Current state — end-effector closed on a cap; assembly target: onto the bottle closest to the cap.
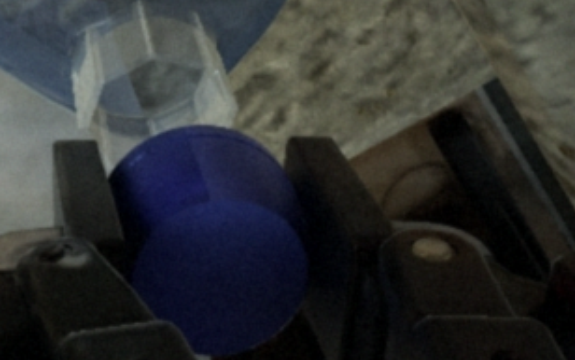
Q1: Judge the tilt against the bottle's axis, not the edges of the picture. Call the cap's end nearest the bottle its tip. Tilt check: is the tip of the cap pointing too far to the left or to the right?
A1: left
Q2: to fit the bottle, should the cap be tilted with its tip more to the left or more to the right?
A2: right
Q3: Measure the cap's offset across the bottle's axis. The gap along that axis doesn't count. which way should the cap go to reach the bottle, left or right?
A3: left
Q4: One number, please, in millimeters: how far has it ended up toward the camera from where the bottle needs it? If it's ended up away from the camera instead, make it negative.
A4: -11 mm
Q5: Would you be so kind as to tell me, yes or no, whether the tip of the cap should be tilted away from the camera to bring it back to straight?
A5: No
